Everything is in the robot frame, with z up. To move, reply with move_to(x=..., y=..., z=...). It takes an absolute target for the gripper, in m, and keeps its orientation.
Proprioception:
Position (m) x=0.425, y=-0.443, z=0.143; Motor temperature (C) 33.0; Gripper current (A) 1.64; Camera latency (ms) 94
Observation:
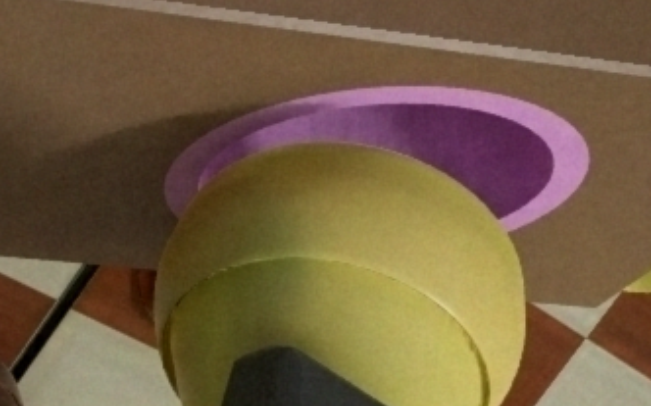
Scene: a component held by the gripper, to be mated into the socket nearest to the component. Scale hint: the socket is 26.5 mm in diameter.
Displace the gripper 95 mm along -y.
move_to(x=0.425, y=-0.538, z=0.143)
